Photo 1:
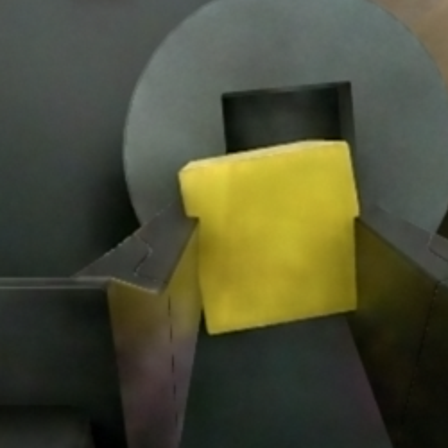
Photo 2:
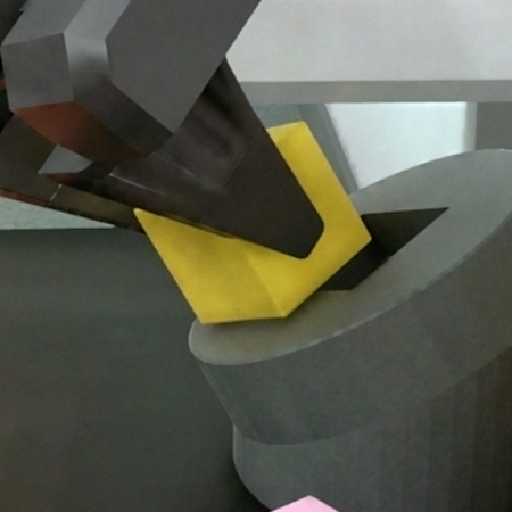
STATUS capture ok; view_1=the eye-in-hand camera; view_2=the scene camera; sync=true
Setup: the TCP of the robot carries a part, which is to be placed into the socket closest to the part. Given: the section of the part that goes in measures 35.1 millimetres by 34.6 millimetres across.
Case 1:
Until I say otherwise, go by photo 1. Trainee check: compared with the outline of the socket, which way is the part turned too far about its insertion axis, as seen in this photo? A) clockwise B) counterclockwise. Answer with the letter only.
B
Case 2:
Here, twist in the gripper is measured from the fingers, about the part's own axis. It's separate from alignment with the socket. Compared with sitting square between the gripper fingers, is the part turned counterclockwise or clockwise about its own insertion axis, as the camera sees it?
Counterclockwise
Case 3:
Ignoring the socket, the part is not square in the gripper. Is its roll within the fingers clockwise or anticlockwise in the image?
Anticlockwise
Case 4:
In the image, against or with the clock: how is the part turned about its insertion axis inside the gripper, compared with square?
against the clock
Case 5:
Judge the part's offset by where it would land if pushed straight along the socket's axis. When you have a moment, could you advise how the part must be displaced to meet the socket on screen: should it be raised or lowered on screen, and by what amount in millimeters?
Raised, 17.1 mm
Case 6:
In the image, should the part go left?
No
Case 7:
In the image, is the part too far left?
Yes
